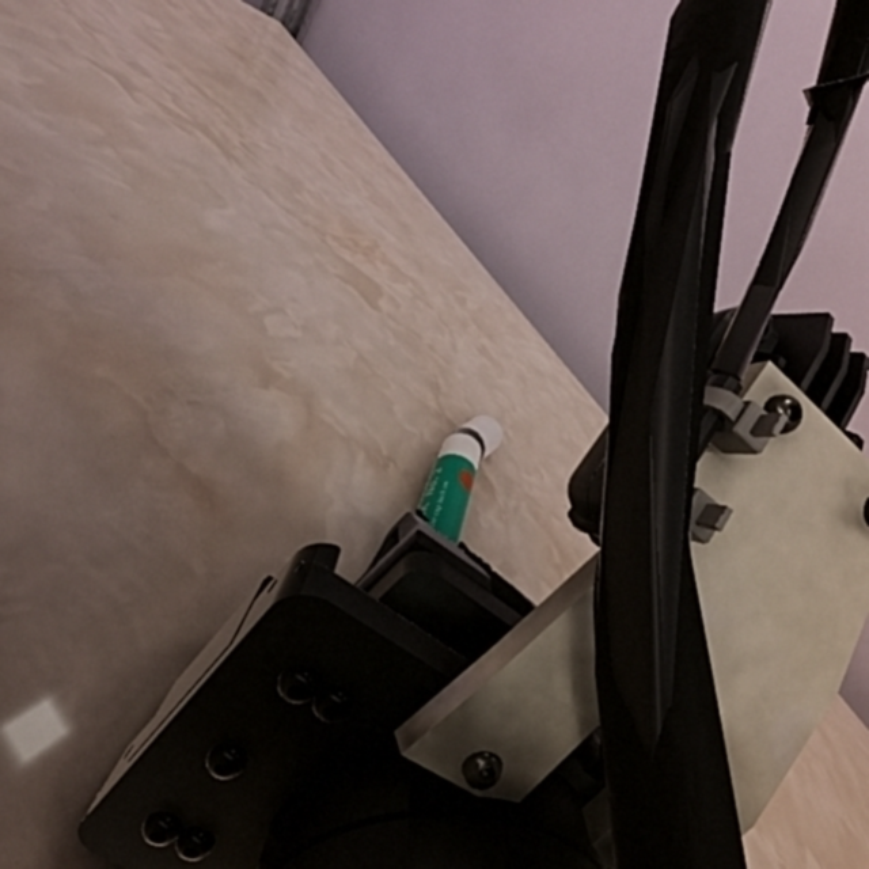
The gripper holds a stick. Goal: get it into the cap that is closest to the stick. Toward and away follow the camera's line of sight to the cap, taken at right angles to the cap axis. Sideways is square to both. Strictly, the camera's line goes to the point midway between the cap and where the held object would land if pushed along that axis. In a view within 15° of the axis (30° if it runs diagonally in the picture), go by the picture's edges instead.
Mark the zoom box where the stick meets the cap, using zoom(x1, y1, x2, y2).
zoom(380, 400, 530, 550)
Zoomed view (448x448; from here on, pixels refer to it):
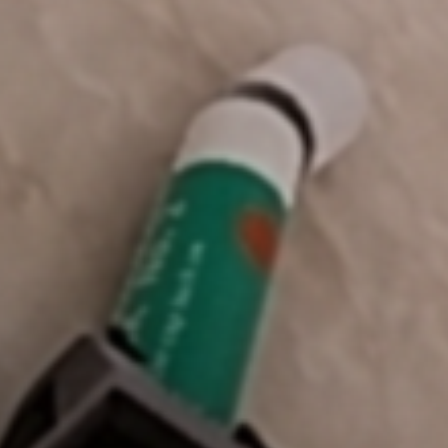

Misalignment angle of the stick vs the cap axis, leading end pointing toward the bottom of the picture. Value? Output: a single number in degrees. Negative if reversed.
-23

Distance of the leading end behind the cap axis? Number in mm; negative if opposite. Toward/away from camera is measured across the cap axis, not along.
-1.8
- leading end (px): (245, 143)
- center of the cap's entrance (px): (260, 136)
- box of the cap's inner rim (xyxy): [210, 81, 312, 190]
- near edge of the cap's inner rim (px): (301, 108)
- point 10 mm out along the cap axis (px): (232, 156)
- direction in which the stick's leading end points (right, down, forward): [0.24, -0.59, 0.77]
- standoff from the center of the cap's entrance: 7.5 mm
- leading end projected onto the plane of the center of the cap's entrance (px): (267, 129)
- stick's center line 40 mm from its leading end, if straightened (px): (109, 240)
